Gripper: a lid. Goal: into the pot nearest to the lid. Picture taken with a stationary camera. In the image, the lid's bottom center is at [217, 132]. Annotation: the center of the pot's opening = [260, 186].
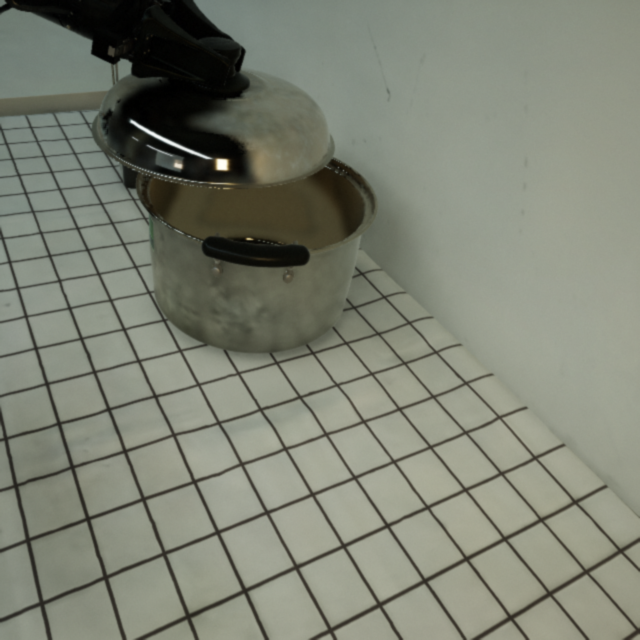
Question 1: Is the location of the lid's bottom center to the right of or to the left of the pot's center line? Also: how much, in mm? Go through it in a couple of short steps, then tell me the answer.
Bottom at [217, 132], pot at [260, 186]
Gap along the axis ≈ 42.4 mm
Pushed straight in, it lands at [216, 174]
Its miss has a component of 45.1 px left
Scale that way ≈ 1.06 px/mm
Offset = 45.1 / 1.06 = 42.5 mm
Answer: 42.5 mm left
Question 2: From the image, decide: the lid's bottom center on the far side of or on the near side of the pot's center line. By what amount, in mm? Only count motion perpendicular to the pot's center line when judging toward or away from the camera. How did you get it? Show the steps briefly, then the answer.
Bottom at [217, 132], pot at [260, 186]
Gap along the axis ≈ 42.4 mm
Pushed straight in, it lands at [216, 174]
Its miss has a component of 7.4 px to the far side
Scale that way ≈ 0.49 px/mm
Offset = 7.4 / 0.49 = 15.1 mm
Answer: 15.1 mm to the far side
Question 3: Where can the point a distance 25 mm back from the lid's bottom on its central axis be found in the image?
[218, 105]
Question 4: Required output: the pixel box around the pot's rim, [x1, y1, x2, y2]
[139, 136, 374, 251]
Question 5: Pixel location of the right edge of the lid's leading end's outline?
[334, 143]
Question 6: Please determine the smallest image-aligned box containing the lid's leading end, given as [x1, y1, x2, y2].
[92, 88, 333, 188]
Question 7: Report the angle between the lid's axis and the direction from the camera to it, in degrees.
67
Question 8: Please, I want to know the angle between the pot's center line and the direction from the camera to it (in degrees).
63
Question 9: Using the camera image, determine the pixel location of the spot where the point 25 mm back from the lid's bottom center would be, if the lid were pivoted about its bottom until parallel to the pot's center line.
[218, 105]
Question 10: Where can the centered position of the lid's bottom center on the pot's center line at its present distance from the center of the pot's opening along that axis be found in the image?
[264, 143]
